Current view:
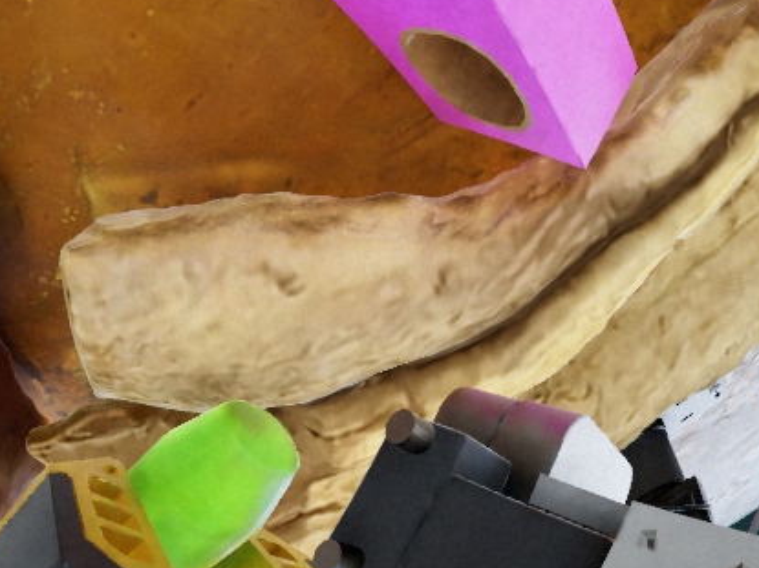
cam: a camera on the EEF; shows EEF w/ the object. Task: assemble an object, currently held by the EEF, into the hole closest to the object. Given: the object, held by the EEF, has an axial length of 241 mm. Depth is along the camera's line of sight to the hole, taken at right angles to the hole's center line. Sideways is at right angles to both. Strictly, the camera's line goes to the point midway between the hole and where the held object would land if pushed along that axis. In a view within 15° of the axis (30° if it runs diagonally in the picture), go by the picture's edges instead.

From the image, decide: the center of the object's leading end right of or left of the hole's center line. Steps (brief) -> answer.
Leading end at (266, 432), hole at (464, 81)
Gap along the axis ≈ 104.2 mm
Pushed straight in, it lands at (522, 90)
Its miss has a component of 53.8 px right
Scale that way ≈ 3.85 px/mm
Offset = 53.8 / 3.85 = 14.0 mm
So: right
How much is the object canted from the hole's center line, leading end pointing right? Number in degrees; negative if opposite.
+4
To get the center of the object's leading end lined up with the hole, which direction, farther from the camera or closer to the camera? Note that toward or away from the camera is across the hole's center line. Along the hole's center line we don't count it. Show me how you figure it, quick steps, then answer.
Leading end at (266, 432), hole at (464, 81)
Gap along the axis ≈ 104.2 mm
Pushed straight in, it lands at (522, 90)
Its miss has a component of 26.4 px closer to the camera
Scale that way ≈ 1.57 px/mm
Offset = 26.4 / 1.57 = 16.8 mm
So: farther
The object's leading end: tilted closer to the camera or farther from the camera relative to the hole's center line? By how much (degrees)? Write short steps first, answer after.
Leading end at (266, 432)
30 mm back along its center line: (192, 499)
If it were straight, that would be at (193, 510)
The difference has a component of 6.8 px farther from the camera
At about 1.87 px/mm, that's 6.8 / 1.87 = 3.6 mm
Its tail end leans asin(3.6 / 30) = 7° that way, so its leading end points closer to the camera
So: 7° closer
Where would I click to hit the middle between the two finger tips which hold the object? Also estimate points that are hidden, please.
(155, 491)
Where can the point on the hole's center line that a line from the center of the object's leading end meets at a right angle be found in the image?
(238, 383)
